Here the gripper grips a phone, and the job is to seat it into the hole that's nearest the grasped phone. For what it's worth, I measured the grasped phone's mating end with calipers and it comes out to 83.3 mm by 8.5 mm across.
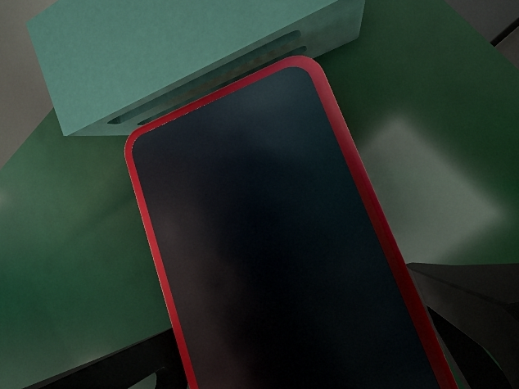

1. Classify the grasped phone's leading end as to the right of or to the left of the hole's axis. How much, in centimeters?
0.31 cm right

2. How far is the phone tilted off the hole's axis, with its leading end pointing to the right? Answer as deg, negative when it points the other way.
1

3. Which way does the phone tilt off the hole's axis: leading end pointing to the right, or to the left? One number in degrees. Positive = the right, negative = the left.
1

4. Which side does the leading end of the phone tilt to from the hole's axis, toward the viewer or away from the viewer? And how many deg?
7° away

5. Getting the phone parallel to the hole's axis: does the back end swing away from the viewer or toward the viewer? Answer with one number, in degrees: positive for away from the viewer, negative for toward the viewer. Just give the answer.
7

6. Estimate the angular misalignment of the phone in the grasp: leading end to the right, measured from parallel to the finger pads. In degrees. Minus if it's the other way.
0

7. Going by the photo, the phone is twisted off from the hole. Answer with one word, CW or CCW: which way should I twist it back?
CCW
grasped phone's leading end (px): (208, 96)
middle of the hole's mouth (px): (195, 83)
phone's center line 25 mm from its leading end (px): (229, 156)
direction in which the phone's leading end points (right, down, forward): [-0.32, -0.93, 0.19]
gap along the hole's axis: 0.67 cm
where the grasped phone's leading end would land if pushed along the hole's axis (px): (203, 80)
